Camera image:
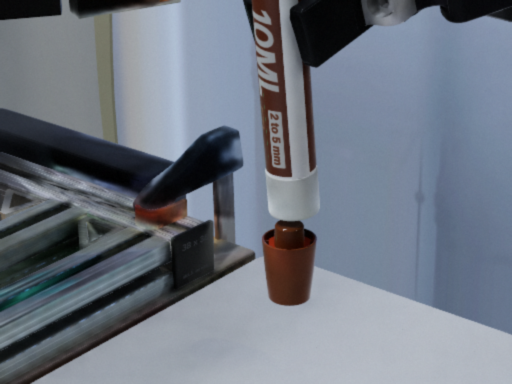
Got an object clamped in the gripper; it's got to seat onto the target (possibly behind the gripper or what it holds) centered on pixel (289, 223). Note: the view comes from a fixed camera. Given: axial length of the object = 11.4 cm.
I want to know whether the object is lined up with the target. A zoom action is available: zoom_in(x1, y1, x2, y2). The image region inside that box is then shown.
zoom_in(220, 90, 370, 240)
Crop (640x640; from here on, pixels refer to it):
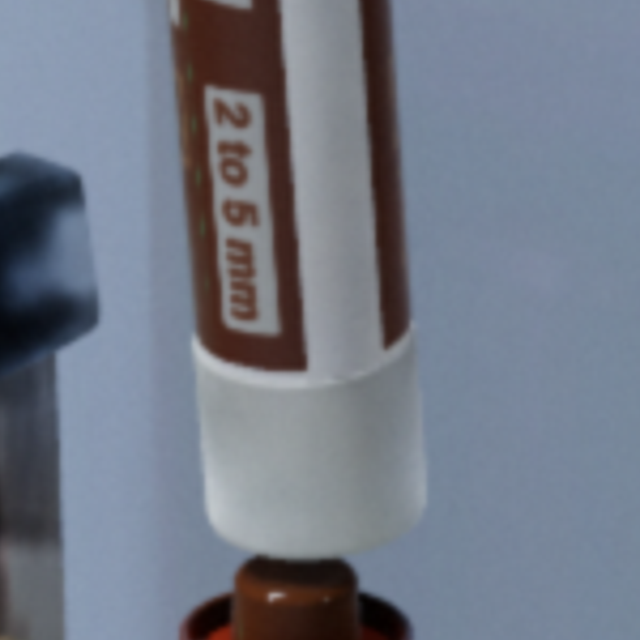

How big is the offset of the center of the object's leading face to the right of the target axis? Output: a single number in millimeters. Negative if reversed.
+1.8

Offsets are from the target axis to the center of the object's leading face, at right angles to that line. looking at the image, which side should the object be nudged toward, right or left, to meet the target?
left

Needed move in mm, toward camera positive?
5.7 mm

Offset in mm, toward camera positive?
-5.7 mm

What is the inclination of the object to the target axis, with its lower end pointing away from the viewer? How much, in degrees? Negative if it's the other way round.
+4

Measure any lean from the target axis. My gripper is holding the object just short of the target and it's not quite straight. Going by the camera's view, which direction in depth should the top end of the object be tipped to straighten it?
Away from the camera

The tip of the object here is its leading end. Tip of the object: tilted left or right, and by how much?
Right by 4°

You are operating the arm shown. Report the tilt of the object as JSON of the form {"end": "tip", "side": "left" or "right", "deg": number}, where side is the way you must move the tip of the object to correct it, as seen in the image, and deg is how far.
{"end": "tip", "side": "left", "deg": 4}
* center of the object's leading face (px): [317, 508]
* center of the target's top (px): [295, 571]
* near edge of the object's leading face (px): [318, 561]
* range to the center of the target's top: 44.9 cm
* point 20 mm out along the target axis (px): [294, 341]
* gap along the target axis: 3.0 mm
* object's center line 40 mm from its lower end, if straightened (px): [317, 42]
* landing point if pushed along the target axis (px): [317, 541]
